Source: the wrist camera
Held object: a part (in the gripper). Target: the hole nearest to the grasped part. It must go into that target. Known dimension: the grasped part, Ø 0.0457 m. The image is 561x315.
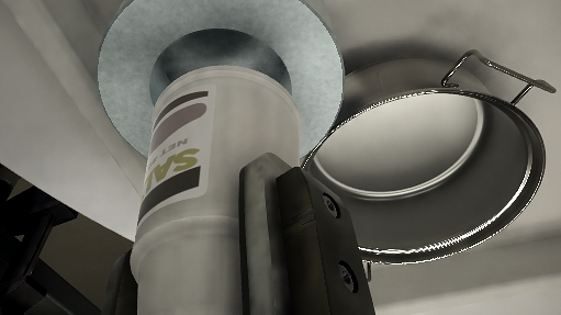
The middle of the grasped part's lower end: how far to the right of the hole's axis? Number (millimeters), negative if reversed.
3.0
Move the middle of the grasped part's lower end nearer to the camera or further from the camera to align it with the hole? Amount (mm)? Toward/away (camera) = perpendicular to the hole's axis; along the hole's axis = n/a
2.7 mm nearer
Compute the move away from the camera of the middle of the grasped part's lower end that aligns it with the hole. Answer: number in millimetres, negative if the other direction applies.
-2.7
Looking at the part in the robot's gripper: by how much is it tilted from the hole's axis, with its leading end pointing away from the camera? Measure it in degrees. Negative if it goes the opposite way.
-2
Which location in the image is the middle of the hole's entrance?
(220, 93)
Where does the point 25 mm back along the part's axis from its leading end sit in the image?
(222, 187)
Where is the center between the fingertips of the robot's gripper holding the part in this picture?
(216, 222)
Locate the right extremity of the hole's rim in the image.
(290, 99)
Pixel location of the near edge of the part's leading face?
(233, 64)
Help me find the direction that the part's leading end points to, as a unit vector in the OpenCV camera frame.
[0.02, -0.62, 0.78]
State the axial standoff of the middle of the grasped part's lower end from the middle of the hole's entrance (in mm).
14.5
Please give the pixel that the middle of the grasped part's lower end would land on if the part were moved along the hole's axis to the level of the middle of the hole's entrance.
(229, 101)
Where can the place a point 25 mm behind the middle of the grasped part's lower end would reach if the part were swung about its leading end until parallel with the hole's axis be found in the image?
(222, 185)
